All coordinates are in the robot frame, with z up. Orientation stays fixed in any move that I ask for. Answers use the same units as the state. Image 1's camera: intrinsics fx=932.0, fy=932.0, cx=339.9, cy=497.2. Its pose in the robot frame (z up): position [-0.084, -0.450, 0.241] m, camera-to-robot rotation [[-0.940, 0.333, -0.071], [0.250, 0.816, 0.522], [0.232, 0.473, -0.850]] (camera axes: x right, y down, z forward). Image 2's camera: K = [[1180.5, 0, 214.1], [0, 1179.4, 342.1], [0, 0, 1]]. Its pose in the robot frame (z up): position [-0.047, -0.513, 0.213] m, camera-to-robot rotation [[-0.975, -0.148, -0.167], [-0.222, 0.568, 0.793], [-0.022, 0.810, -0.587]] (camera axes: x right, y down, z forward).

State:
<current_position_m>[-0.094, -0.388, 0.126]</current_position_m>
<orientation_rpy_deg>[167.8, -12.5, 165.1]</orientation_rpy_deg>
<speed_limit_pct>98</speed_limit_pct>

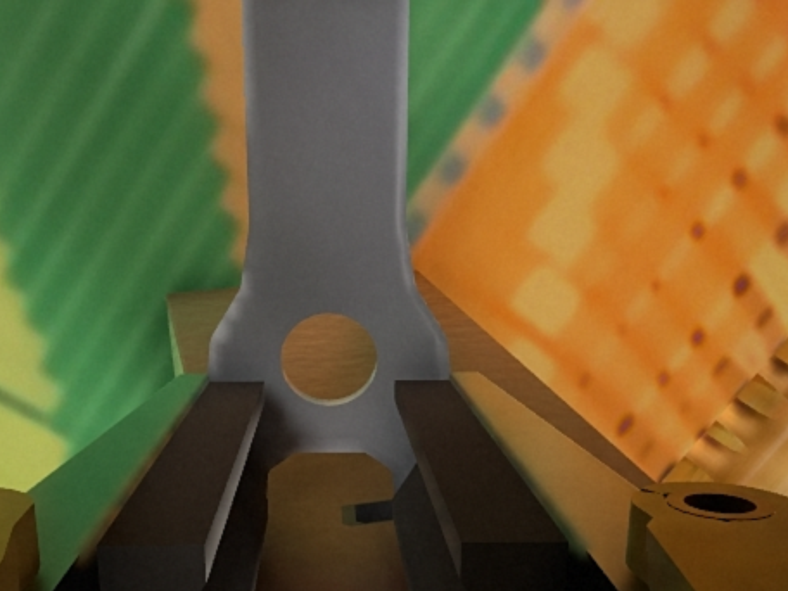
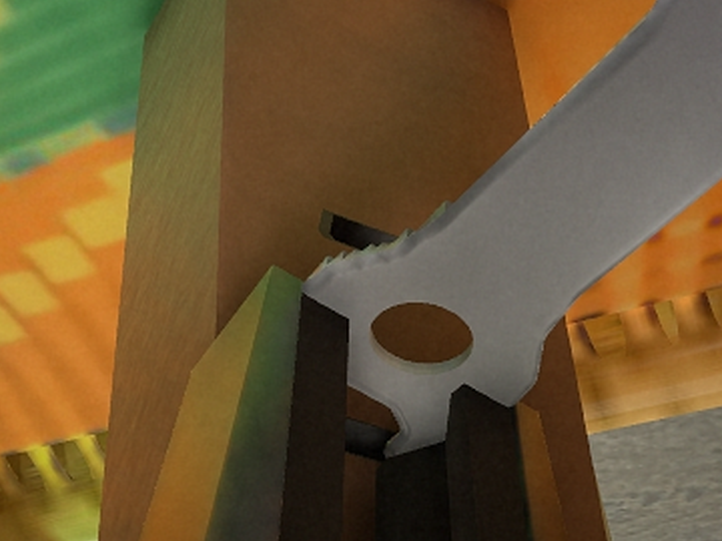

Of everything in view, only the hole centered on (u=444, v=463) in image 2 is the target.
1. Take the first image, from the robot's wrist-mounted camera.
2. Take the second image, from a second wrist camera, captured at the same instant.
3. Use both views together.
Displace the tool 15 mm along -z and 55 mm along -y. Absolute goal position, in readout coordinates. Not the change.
[-0.094, -0.443, 0.111]
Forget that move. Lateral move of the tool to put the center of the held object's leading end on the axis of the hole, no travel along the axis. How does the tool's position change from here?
[-0.021, 0.005, 0.000]
